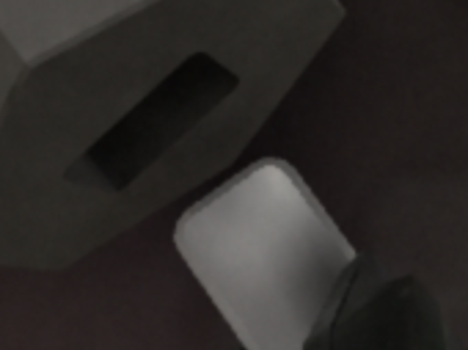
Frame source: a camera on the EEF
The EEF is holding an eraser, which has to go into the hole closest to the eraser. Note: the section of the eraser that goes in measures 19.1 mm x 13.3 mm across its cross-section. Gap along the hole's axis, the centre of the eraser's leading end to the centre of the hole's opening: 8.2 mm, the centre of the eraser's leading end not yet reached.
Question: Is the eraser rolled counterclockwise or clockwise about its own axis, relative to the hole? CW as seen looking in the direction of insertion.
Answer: clockwise

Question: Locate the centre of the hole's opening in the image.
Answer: (154, 127)

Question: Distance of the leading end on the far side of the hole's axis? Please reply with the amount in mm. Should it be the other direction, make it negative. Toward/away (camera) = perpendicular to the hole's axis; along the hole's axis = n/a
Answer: 14.2

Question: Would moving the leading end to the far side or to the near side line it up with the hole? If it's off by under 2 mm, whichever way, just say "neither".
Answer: near side

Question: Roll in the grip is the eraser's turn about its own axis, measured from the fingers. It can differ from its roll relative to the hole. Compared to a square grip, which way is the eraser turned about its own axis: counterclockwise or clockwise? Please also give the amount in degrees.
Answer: 21 deg clockwise

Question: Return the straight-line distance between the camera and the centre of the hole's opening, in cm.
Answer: 14.2 cm

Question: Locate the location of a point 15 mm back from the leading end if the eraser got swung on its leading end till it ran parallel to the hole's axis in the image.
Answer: (289, 277)

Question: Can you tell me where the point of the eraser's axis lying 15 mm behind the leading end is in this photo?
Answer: (286, 281)

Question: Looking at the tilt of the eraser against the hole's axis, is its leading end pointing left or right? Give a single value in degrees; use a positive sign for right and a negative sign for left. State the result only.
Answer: 3

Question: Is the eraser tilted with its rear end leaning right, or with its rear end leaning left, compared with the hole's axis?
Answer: left

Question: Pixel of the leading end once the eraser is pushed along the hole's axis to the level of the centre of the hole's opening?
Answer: (188, 149)

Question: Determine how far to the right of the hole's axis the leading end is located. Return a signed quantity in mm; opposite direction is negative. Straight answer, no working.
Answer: 1.8

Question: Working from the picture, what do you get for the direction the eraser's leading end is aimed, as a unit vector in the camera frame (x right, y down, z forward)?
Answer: [-0.58, -0.81, 0.08]

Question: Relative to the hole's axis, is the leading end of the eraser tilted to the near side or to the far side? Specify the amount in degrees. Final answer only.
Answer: 3 deg to the near side

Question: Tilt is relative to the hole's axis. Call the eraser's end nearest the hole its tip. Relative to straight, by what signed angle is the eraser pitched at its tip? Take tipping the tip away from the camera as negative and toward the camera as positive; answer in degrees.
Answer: +3°

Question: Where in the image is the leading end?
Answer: (224, 194)

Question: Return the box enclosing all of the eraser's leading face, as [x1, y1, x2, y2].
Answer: [167, 147, 275, 237]

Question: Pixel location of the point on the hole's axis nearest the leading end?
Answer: (192, 176)
